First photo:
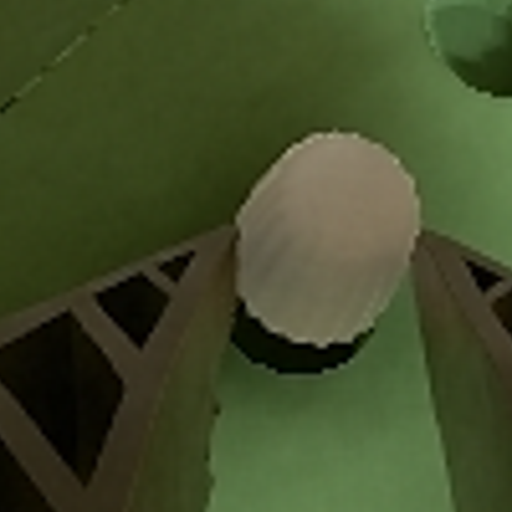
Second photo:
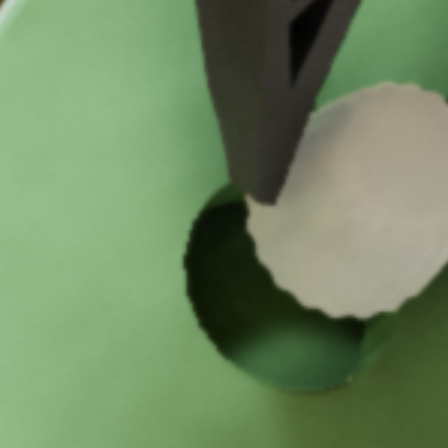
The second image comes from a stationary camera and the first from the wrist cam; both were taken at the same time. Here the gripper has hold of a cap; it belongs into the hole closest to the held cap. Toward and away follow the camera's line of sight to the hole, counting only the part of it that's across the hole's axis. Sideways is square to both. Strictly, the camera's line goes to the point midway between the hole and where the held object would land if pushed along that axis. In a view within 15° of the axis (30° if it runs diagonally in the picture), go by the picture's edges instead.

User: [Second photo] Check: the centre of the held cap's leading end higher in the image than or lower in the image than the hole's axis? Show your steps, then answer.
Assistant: Leading end at (344, 217), hole at (294, 277)
Gap along the axis ≈ 9.5 mm
Pushed straight in, it lands at (300, 256)
Its miss has a component of 21.6 px toward the top of the picture
Scale that way ≈ 12.79 px/mm
Offset = 21.6 / 12.79 = 1.7 mm
=> higher
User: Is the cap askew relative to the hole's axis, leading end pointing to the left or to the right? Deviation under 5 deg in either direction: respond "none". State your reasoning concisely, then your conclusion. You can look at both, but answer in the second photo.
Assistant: Leading end at (344, 217)
10 mm back along its center line: (392, 176)
If it were straight, that would be at (392, 174)
The difference has a component of 0.0 px to the left
At about 13.07 px/mm, that's 0.0 / 13.07 = 0.0 mm
Its rear end leans asin(0.0 / 10) = 0° that way
=> none
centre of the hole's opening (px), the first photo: (294, 282)
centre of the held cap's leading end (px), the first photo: (311, 260)
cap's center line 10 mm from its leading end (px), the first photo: (339, 212)
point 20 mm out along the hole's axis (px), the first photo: (347, 194)
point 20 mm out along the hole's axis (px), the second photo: (389, 194)
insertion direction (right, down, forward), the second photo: [-0.28, 0.25, 0.93]
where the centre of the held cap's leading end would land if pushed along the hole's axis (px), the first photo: (288, 298)
